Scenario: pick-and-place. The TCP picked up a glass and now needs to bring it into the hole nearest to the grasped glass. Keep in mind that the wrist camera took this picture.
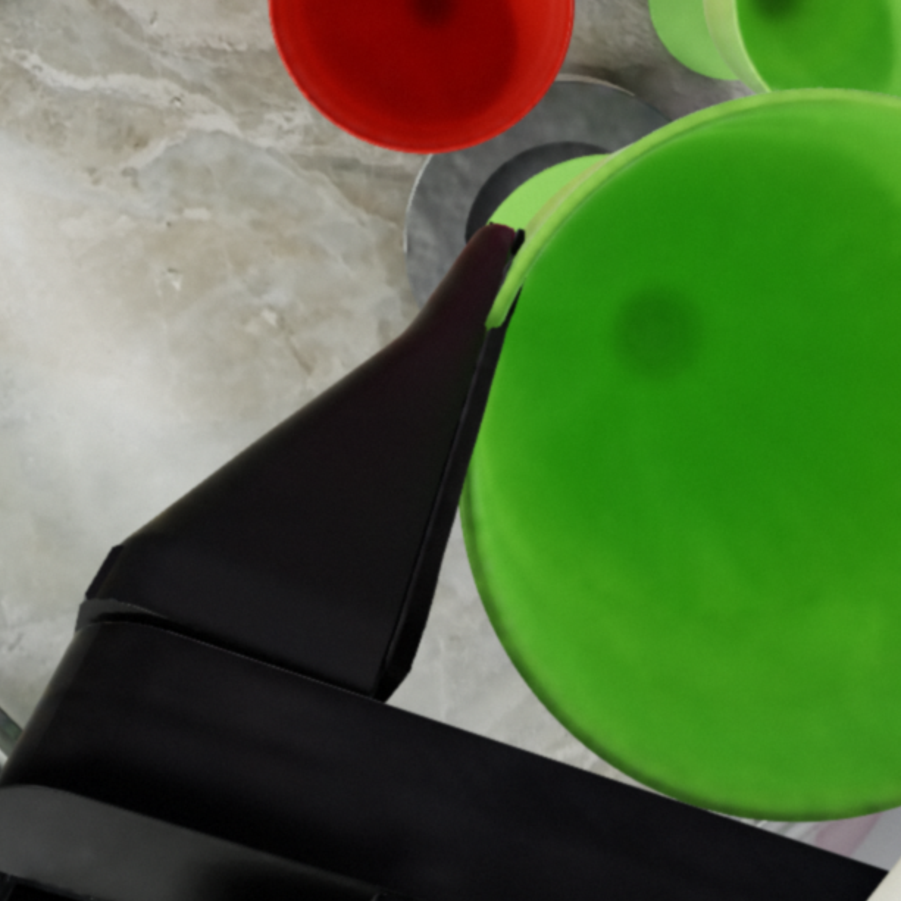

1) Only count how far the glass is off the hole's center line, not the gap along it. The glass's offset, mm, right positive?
-3.7 mm
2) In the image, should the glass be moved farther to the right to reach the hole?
Yes
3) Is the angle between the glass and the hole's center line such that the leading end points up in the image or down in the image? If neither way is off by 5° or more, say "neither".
Down
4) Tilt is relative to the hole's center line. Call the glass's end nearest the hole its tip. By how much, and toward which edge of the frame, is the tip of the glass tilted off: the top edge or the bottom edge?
9° toward the bottom edge
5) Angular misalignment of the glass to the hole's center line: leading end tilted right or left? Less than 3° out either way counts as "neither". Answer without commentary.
neither
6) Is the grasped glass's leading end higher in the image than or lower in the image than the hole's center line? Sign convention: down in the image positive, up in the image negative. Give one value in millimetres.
-20.2
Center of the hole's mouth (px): x=566, y=241
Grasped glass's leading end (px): x=610, y=298
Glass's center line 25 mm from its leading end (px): x=625, y=309
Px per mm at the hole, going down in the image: 2.4
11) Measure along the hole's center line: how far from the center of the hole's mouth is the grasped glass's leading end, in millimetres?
Unclear from nearly end-on: roughly 154 to 200 mm. A look from the side would help.
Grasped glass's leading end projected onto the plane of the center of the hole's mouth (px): x=556, y=192
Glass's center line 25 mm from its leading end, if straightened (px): x=624, y=326
